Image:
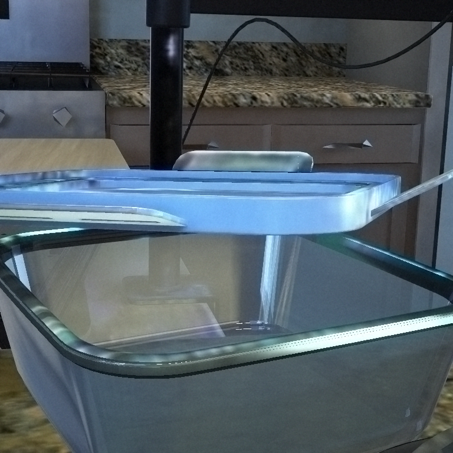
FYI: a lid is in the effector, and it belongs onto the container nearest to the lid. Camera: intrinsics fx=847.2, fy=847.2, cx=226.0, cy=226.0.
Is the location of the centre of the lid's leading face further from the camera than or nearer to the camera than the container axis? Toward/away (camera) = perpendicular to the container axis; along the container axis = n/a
further

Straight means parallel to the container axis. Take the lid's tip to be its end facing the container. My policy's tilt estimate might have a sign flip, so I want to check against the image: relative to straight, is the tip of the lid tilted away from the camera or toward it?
The tip is tilted toward the camera.

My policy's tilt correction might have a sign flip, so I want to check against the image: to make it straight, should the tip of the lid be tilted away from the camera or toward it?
The tip should be tilted away from the camera.
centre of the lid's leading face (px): [173, 207]
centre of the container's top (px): [215, 264]
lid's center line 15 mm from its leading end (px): [173, 170]
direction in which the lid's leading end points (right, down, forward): [0.00, 0.99, 0.11]
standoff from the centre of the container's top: 19.3 mm
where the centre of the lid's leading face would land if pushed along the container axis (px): [173, 252]
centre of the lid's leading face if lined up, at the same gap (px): [216, 217]
